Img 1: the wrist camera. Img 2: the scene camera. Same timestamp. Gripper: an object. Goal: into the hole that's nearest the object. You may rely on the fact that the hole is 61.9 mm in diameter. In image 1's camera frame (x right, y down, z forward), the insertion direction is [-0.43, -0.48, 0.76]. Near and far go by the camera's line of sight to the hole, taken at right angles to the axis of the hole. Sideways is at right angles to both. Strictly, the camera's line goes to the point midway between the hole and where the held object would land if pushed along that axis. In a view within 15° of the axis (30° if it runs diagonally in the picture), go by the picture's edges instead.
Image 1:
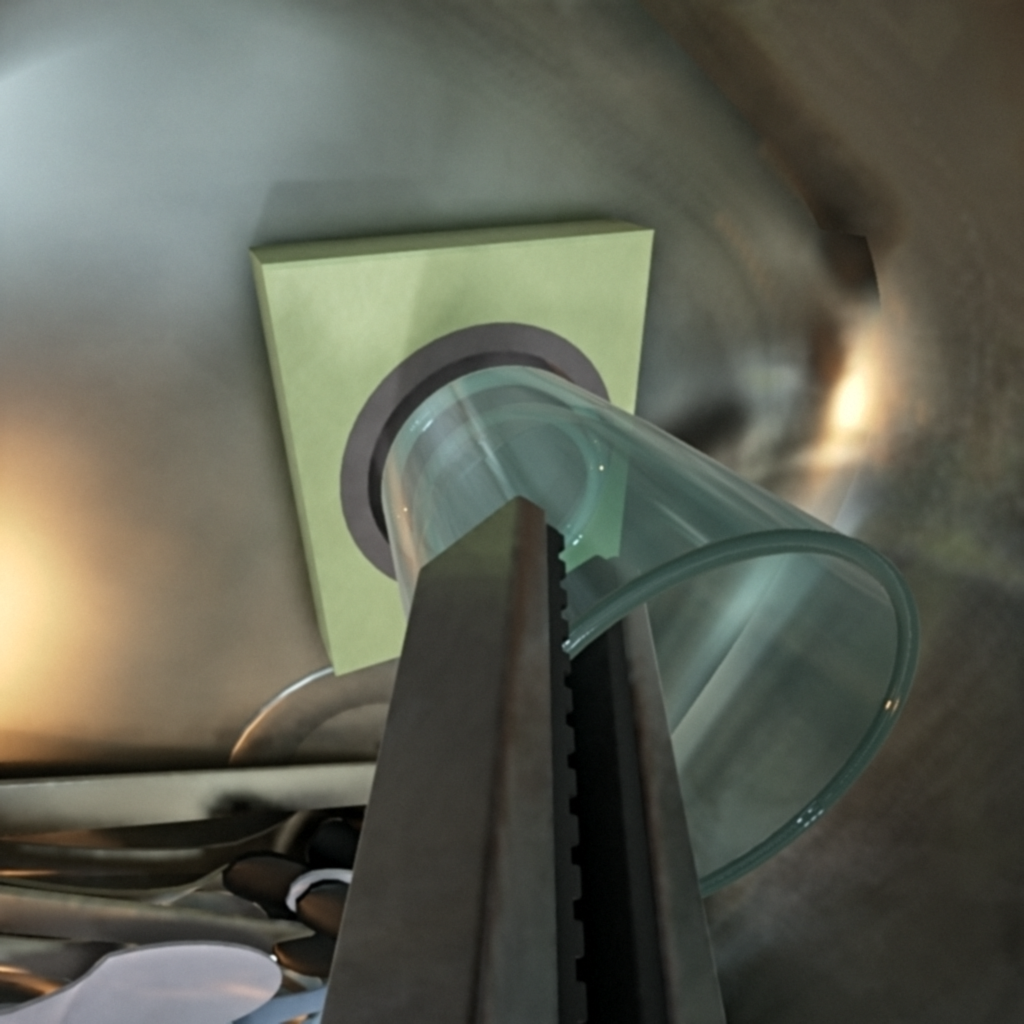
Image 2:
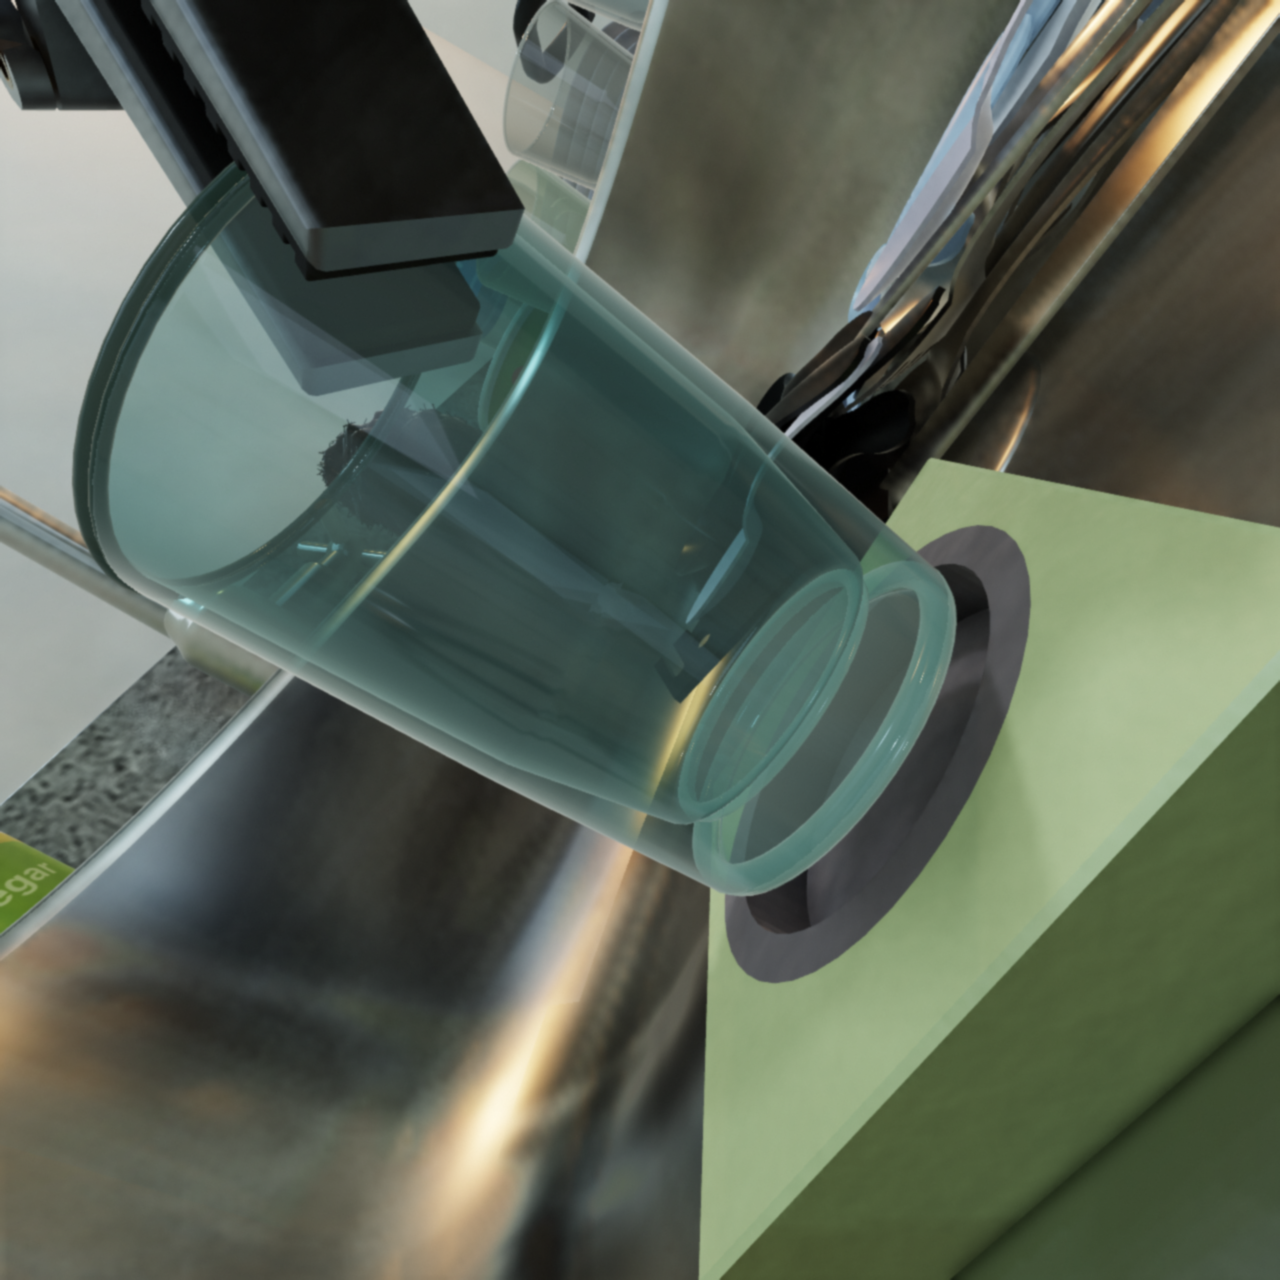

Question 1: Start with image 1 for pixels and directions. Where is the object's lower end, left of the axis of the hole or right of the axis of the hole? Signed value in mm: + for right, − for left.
+0.5
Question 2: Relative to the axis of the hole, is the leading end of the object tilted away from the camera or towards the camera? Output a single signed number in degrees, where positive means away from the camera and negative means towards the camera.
+5
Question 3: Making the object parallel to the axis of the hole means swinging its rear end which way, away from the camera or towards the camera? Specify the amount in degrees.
away, 5°
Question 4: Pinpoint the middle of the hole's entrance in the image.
(488, 470)
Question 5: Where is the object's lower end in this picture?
(497, 477)
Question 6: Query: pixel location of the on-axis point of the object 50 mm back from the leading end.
(582, 591)
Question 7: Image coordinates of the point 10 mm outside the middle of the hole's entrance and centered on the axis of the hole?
(504, 488)
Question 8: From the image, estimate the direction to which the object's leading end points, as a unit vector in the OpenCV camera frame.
[-0.34, -0.47, 0.81]
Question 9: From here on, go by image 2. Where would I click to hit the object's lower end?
(819, 728)
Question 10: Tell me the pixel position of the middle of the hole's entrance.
(846, 739)
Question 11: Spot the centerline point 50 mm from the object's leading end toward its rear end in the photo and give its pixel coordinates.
(549, 546)
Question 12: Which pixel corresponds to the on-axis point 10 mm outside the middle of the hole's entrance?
(791, 708)
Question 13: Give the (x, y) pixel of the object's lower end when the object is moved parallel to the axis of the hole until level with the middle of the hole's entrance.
(844, 741)
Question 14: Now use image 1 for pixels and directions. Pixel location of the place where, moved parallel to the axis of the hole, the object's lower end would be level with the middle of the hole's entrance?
(489, 470)
